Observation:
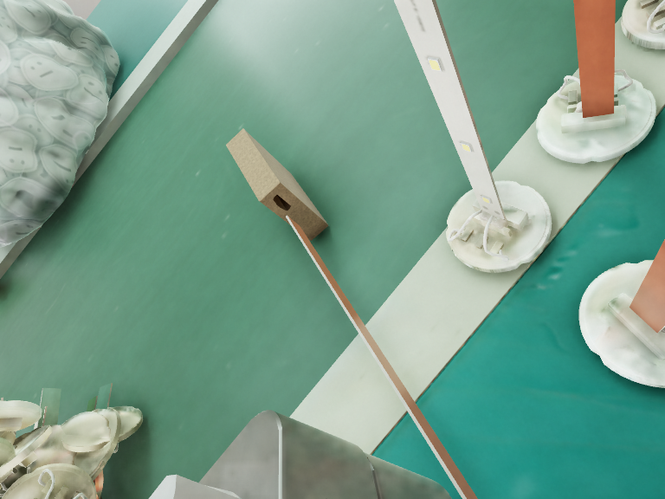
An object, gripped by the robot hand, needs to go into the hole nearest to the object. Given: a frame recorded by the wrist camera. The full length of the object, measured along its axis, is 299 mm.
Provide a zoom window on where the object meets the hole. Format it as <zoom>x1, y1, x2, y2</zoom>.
<zoom>230, 180, 340, 290</zoom>
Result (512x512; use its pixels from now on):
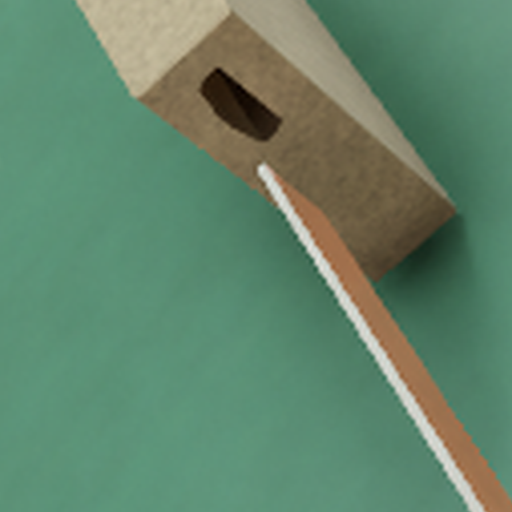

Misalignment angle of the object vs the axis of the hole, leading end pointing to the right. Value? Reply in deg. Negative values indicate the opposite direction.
1

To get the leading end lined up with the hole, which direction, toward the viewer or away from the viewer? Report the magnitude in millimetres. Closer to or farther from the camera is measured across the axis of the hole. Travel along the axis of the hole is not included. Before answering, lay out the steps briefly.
Leading end at (290, 190), hole at (238, 108)
Gap along the axis ≈ 17.1 mm
Pushed straight in, it lands at (225, 90)
Its miss has a component of 22.0 px toward the viewer
Scale that way ≈ 7.03 px/mm
Offset = 22.0 / 7.03 = 3.1 mm
Answer: 3.1 mm away

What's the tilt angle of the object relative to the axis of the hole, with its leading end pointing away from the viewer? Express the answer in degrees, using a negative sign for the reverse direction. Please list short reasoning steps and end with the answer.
Leading end at (290, 190)
30 mm back along its center line: (406, 385)
If it were straight, that would be at (422, 395)
The difference has a component of 16.5 px toward the viewer
At about 6.68 px/mm, that's 16.5 / 6.68 = 2.5 mm
Its tail end leans asin(2.5 / 30) = 5° that way, so its leading end points away from the viewer
Answer: 5
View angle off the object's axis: 42 deg
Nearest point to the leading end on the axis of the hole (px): (303, 208)
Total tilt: 5 deg
